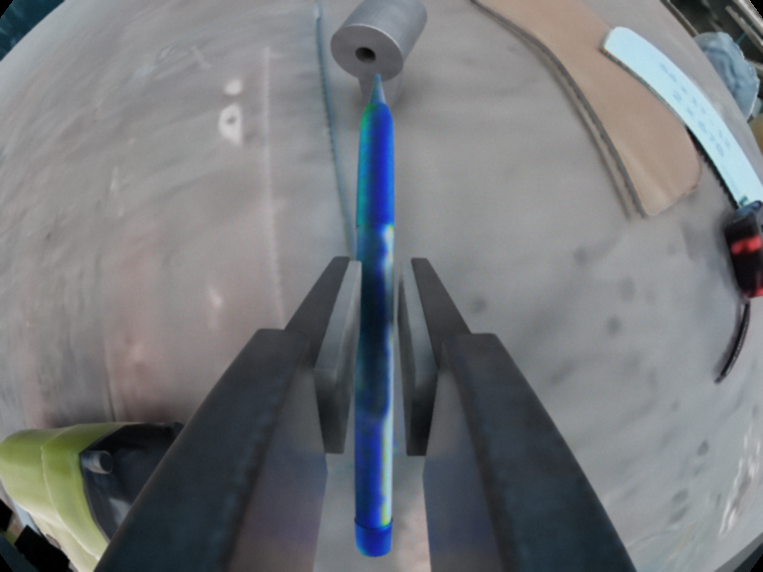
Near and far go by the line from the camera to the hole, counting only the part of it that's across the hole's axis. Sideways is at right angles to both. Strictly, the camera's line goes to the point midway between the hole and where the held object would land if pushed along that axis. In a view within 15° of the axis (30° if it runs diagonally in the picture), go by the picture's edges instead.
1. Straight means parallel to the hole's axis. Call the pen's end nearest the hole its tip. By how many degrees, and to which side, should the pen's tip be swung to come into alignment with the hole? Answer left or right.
18 degrees, right

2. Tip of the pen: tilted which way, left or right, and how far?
18° to the left

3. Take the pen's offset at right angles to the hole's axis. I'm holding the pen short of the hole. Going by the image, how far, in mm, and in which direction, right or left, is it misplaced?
8.0 mm, right

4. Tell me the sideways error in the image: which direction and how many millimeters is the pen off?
Right, 8.0 mm
